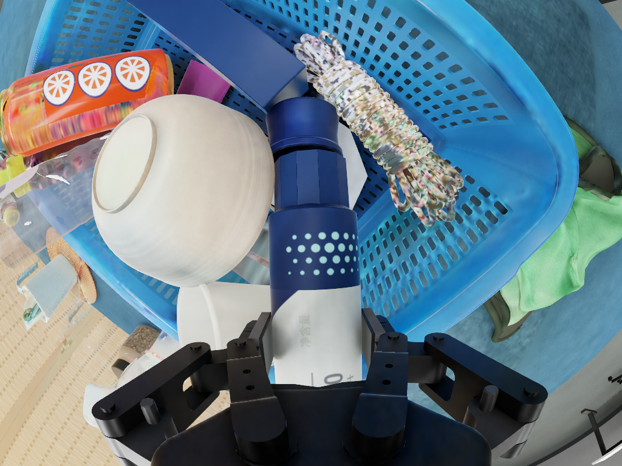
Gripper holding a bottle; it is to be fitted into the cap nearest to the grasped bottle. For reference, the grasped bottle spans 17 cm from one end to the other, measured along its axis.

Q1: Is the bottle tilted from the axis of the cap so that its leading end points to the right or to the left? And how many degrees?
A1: 0 degrees
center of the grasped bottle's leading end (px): (310, 163)
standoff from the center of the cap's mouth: 5.3 mm
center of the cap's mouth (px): (304, 160)
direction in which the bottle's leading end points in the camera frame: [-0.04, -0.99, 0.12]
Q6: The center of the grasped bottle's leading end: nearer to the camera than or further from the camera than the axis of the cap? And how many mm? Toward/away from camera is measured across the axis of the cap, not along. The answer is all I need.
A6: nearer, 7.2 mm
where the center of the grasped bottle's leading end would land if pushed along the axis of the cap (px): (310, 155)
